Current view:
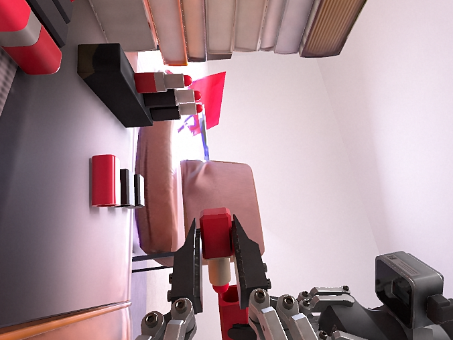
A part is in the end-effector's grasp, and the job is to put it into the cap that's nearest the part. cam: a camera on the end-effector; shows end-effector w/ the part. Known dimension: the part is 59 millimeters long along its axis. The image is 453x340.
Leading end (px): x=221, y=291
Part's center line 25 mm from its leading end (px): x=218, y=258
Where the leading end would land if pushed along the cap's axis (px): x=221, y=295
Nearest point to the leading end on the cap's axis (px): x=231, y=290
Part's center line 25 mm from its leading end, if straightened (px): x=218, y=260
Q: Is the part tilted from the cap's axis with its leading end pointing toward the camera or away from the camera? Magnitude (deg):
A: 5° toward
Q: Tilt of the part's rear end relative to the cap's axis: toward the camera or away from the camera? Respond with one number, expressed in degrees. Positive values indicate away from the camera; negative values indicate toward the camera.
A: 5
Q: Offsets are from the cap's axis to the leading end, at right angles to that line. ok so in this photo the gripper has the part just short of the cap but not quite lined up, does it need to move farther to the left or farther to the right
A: farther to the right
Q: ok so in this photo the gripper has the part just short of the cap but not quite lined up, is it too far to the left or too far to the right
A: too far to the left
